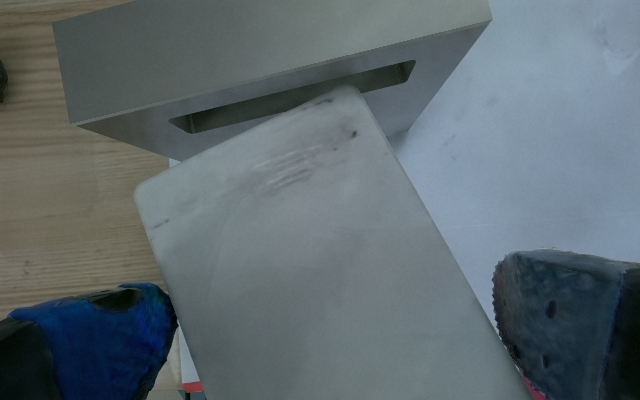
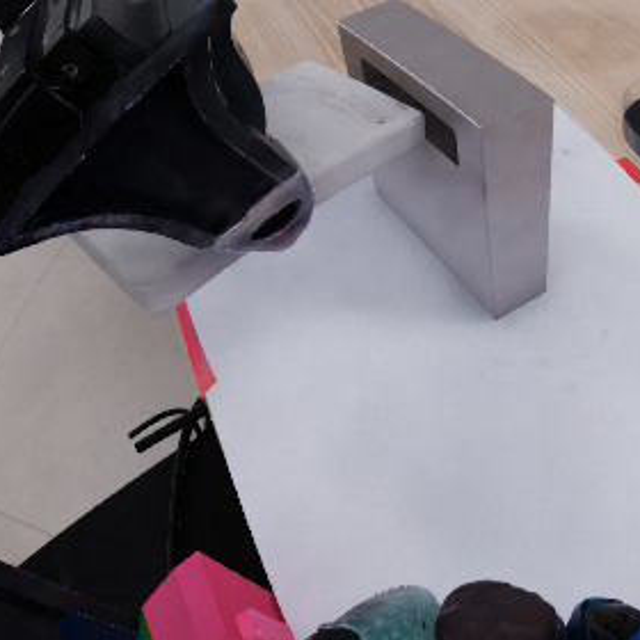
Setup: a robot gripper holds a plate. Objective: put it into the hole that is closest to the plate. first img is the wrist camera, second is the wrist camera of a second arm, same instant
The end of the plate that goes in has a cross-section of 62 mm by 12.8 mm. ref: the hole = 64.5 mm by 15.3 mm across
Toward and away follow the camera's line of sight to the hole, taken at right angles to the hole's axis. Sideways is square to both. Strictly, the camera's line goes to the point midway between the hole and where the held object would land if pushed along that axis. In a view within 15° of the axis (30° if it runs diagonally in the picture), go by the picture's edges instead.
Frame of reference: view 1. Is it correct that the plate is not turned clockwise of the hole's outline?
No

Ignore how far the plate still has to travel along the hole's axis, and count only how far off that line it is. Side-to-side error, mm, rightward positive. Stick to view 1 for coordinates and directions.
-14.0 mm

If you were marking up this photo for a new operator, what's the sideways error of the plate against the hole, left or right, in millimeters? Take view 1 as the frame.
Left, 14.0 mm

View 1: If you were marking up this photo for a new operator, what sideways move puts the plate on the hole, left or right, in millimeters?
Right, 14.0 mm

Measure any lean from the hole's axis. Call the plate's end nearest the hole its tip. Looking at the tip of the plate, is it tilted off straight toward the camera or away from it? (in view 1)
Away

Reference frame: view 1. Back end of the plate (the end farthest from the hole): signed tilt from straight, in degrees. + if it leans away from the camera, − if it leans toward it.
-11°

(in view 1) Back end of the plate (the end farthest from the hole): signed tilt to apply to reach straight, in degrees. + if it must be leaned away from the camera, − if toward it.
11°

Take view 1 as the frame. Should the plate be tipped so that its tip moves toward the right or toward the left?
Its tip should move toward the right.

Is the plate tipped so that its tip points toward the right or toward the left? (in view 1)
Its tip points toward the left.

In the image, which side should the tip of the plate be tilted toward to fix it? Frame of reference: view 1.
Right
